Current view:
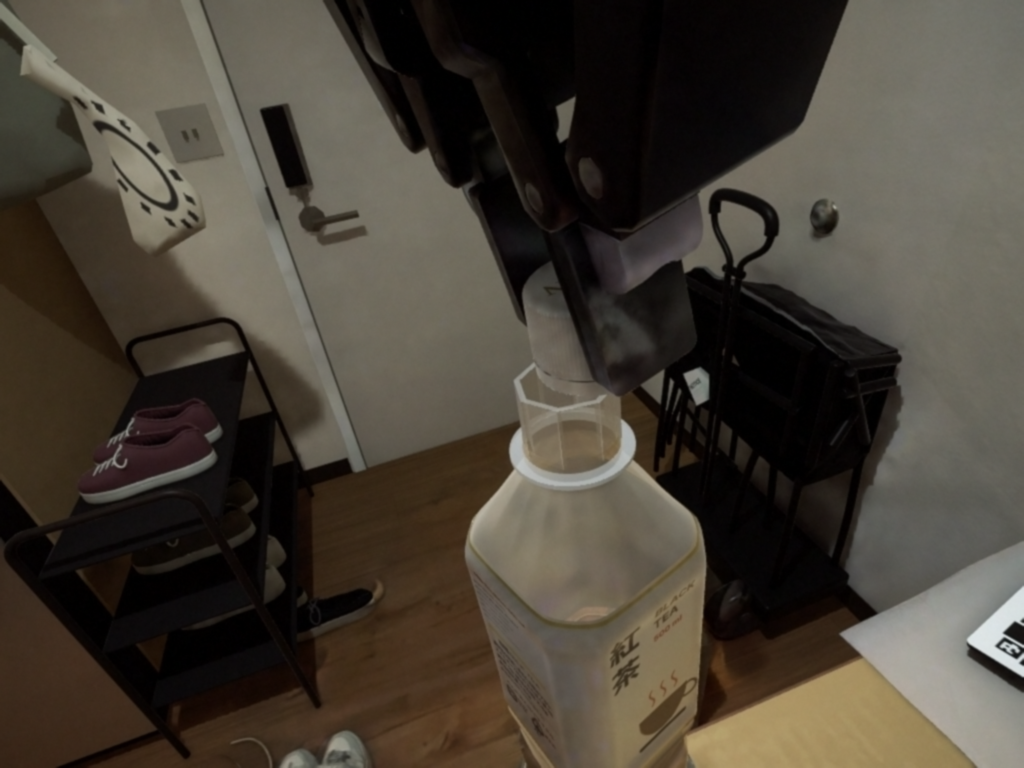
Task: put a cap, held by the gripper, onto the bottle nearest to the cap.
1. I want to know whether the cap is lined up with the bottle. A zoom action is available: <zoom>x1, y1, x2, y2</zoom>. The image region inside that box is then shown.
<zoom>470, 220, 770, 520</zoom>
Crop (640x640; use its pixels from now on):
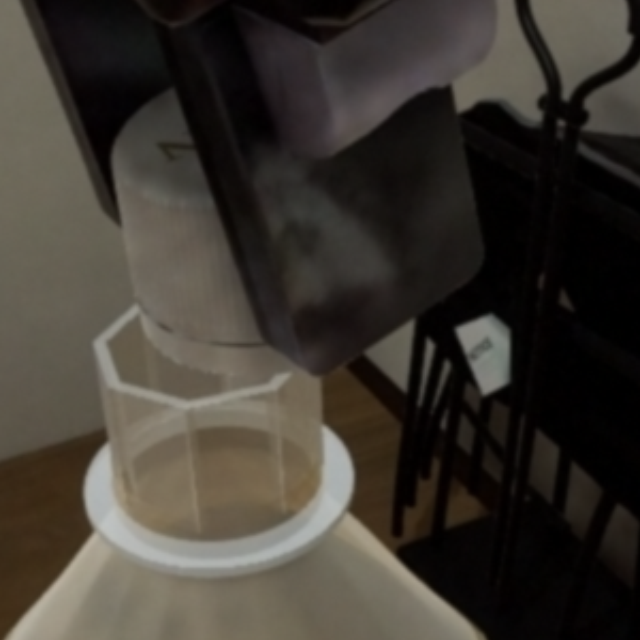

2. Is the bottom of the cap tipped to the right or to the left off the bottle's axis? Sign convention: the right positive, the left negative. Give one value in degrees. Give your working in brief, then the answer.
Bottom at (277, 289)
10 mm back along its center line: (264, 212)
If it were straight, that would be at (272, 208)
The difference has a component of 9.0 px to the left
At about 9.49 px/mm, that's 9.0 / 9.49 = 0.9 mm
Its tail end leans asin(0.9 / 10) = 5° that way, so its bottom points to the right
=> +5

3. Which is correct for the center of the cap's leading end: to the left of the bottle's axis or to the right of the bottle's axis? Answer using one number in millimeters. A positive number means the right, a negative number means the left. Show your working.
Bottom at (277, 289), bottle at (202, 342)
Gap along the axis ≈ 5.5 mm
Pushed straight on, it lands at (280, 331)
Its miss has a component of 78.7 px to the right
Scale that way ≈ 8.86 px/mm
Offset = 78.7 / 8.86 = 8.9 mm
=> +8.9

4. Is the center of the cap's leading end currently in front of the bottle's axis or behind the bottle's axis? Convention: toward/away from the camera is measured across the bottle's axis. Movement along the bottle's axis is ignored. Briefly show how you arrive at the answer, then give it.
Bottom at (277, 289), bottle at (202, 342)
Gap along the axis ≈ 5.5 mm
Pushed straight on, it lands at (280, 331)
Its miss has a component of 4.4 px away from the viewer
Scale that way ≈ 4.69 px/mm
Offset = 4.4 / 4.69 = 0.9 mm
=> behind

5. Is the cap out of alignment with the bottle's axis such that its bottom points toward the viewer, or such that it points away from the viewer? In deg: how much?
4 degrees away

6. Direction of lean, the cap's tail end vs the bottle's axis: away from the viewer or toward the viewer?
toward

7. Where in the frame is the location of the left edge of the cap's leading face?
(140, 312)

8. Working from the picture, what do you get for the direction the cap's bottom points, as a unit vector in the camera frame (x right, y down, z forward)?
[0.23, 0.78, 0.57]
